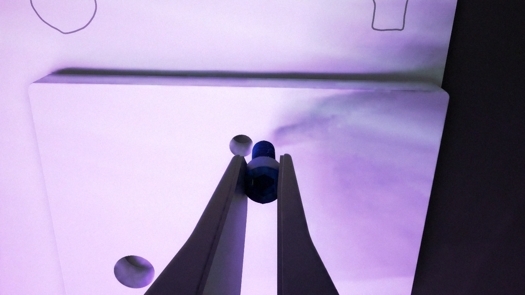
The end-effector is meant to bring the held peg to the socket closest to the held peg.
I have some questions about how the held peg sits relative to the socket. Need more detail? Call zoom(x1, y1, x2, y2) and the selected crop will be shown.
zoom(220, 100, 320, 200)
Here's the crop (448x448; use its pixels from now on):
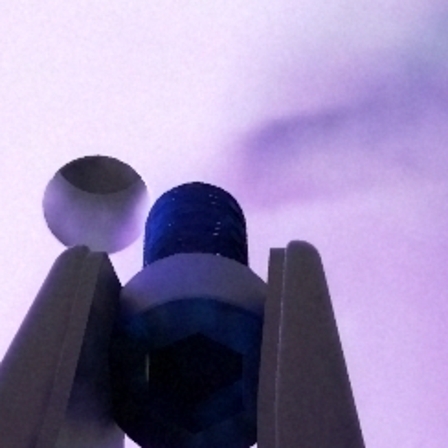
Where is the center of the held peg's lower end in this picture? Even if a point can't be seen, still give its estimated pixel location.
(195, 226)
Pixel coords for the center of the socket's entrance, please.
(97, 206)
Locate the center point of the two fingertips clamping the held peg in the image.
(184, 266)
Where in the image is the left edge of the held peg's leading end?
(144, 225)
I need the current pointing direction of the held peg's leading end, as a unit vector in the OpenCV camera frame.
[0.00, -0.36, 0.93]
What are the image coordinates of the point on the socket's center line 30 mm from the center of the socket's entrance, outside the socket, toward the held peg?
(84, 371)
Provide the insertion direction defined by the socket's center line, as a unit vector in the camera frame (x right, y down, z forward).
[-0.02, -0.38, 0.92]
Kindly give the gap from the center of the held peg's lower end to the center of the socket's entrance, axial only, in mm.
9.3
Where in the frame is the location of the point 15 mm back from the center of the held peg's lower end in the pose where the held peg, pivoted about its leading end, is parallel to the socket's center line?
(199, 308)
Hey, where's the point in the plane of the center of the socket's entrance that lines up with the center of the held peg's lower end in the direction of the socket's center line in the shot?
(193, 183)
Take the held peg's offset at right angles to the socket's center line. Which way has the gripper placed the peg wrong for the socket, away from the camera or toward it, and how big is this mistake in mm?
Toward the camera, 2.2 mm.
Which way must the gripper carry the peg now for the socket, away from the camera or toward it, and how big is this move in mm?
Away from the camera, 2.2 mm.
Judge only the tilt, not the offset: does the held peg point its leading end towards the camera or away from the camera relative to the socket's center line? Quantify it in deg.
1 degree away
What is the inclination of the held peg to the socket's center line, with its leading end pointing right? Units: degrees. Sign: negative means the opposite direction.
1
